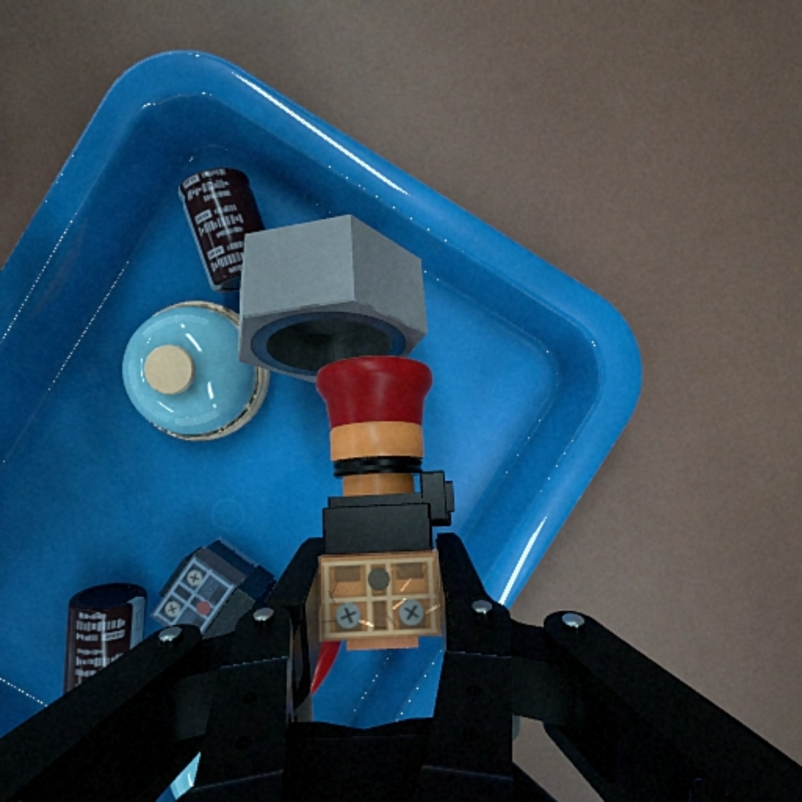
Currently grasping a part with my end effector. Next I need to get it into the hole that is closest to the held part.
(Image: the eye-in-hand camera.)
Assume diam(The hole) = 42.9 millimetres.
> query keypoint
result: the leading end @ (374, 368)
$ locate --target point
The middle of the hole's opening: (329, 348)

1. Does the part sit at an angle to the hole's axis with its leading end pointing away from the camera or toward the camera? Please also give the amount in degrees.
6 deg toward
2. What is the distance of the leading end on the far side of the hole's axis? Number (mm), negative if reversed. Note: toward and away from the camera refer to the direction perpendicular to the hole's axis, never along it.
-7
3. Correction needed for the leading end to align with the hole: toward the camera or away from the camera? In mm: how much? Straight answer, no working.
7 mm away
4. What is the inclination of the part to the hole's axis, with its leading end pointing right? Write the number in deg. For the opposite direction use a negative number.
1
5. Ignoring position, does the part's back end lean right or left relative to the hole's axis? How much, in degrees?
1 deg left
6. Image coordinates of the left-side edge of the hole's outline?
(266, 350)
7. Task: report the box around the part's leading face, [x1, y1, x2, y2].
[318, 351, 429, 382]
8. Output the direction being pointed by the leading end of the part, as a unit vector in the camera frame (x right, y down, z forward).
[-0.05, -0.98, 0.21]
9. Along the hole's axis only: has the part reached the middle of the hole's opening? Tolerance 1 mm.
No
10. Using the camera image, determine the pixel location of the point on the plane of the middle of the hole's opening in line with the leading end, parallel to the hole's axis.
(372, 338)
